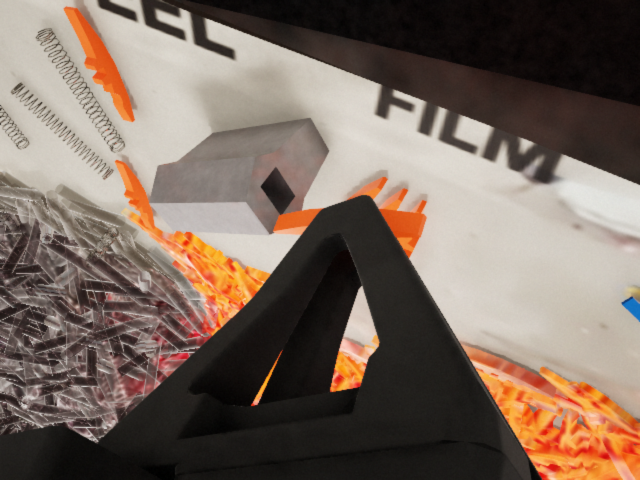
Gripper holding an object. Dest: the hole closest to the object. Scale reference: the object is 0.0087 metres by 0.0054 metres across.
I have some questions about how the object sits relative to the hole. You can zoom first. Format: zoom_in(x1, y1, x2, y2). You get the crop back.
zoom_in(190, 120, 400, 330)
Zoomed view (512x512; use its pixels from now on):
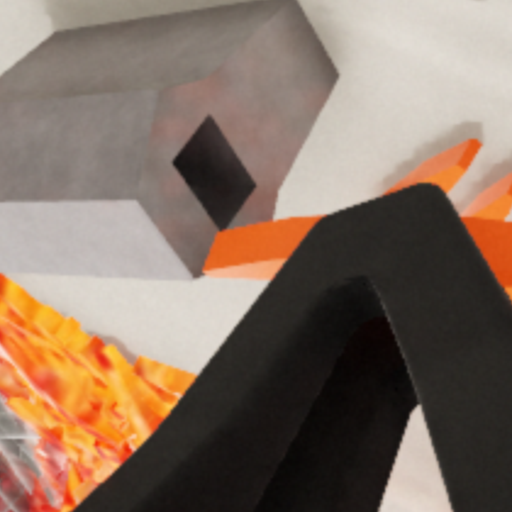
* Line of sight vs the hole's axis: 45°
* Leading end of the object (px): (213, 253)
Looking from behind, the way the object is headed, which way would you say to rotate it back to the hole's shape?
Clockwise.
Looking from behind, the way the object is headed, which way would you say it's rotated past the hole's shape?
Counterclockwise.
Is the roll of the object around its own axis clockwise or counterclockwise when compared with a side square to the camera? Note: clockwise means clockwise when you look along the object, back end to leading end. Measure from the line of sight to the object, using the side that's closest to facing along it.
Clockwise
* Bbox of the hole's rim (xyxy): [171, 113, 257, 234]
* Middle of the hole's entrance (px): (215, 174)
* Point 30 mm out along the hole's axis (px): (407, 168)
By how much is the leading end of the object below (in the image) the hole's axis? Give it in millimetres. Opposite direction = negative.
+9.8
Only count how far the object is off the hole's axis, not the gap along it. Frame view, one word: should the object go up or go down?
up
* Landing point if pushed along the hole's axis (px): (179, 253)
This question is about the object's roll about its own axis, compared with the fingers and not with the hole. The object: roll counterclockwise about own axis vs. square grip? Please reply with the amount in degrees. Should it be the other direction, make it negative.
+12
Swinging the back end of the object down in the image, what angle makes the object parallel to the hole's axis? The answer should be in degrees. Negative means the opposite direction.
0
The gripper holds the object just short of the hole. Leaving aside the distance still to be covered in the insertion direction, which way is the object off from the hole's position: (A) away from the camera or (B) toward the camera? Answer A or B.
B
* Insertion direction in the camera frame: [-0.76, -0.04, 0.65]
